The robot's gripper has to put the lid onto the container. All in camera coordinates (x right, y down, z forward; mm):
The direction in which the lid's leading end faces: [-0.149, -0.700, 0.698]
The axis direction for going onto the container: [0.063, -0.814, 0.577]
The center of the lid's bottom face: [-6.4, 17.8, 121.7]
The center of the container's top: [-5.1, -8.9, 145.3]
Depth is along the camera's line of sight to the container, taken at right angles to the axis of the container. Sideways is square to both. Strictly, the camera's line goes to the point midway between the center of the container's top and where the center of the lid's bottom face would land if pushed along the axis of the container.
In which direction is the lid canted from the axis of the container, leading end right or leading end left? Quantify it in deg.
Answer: Left, 11.2°
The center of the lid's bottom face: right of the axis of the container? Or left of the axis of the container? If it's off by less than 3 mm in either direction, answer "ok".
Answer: ok
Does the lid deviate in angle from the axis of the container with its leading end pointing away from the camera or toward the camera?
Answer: Away
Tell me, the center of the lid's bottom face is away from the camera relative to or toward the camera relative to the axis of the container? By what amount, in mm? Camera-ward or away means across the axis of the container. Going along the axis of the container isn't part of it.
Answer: Toward, 3.9 mm
